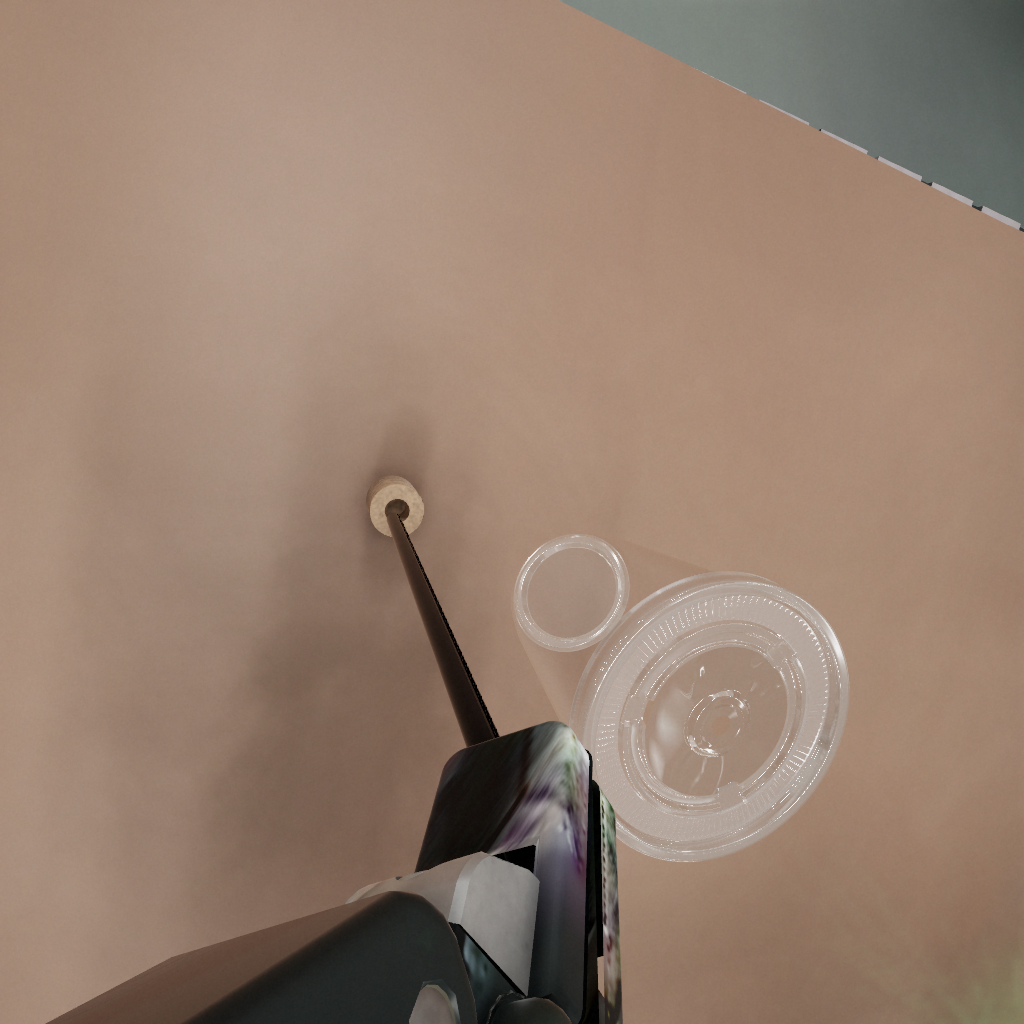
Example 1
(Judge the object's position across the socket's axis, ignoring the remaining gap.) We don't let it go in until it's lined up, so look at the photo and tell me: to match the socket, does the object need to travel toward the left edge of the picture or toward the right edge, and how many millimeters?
Toward the right edge, 3.7 mm
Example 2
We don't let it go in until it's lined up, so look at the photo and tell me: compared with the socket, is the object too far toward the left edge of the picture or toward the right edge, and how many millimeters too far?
Toward the left edge, 3.7 mm
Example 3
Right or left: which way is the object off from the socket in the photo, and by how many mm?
Left, 3.7 mm
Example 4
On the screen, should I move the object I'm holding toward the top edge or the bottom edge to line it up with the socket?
bottom
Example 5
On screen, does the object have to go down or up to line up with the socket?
Down
